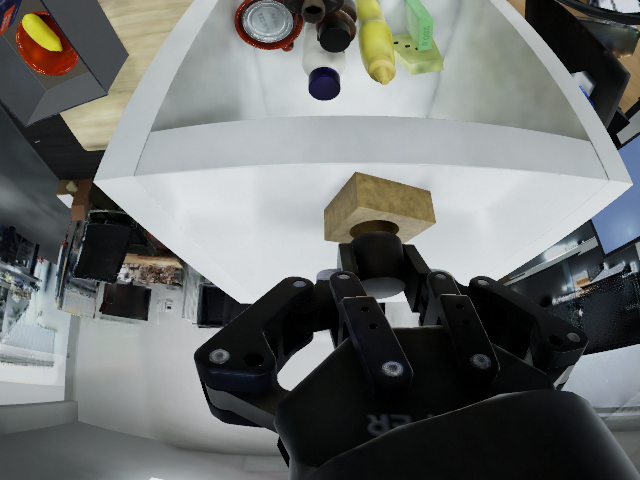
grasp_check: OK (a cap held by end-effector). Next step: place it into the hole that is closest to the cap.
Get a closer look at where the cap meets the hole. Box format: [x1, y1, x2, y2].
[290, 160, 450, 320]
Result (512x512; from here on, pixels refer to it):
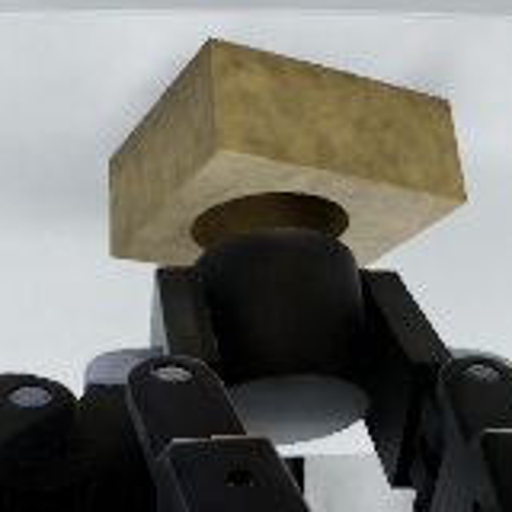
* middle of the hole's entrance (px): [269, 228]
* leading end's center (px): [272, 276]
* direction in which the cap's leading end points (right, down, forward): [0.02, -0.83, 0.56]
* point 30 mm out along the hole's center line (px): [279, 377]
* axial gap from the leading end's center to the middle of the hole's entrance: 15.5 mm
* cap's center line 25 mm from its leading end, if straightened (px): [281, 415]
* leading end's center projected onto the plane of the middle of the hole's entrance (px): [266, 196]
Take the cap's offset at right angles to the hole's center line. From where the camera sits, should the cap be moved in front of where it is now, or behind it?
behind
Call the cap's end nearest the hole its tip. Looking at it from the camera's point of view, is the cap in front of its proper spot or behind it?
front
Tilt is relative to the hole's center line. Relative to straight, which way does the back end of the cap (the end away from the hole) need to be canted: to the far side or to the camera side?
Far side
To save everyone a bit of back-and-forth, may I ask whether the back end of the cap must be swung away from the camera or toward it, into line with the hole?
Away
